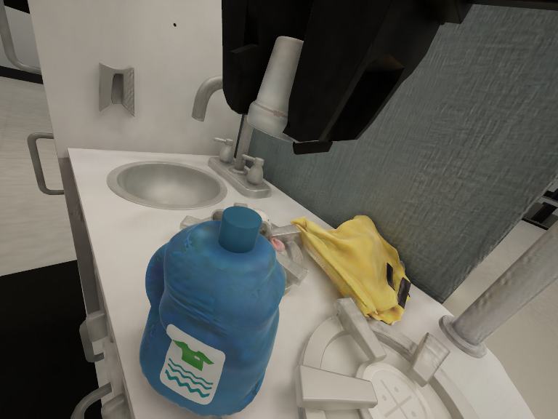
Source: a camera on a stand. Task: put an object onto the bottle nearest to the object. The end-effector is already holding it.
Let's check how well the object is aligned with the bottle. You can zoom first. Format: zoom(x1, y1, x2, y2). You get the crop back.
zoom(150, 90, 320, 260)
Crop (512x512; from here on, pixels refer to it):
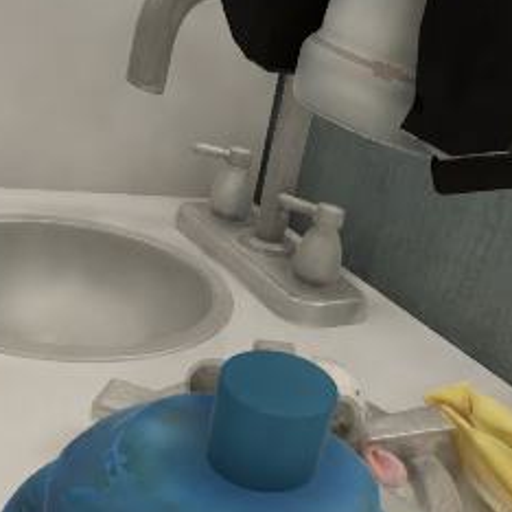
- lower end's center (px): (398, 127)
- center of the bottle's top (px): (281, 378)
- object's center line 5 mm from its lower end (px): (412, 82)
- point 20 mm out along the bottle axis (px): (318, 232)
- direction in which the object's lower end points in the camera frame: [-0.31, 0.82, 0.48]
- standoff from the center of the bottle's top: 0.0326 m
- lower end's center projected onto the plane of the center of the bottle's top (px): (328, 368)
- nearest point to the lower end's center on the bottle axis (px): (347, 118)
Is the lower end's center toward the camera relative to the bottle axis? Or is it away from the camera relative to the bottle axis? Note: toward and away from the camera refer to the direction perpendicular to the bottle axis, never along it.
away
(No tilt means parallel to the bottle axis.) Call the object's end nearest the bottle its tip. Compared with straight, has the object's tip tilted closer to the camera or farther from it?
Farther from the camera.
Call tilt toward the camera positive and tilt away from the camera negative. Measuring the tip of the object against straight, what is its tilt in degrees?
-2°
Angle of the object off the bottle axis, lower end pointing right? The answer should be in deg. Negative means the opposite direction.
-1
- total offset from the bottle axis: 0.0080 m
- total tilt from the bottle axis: 3 degrees
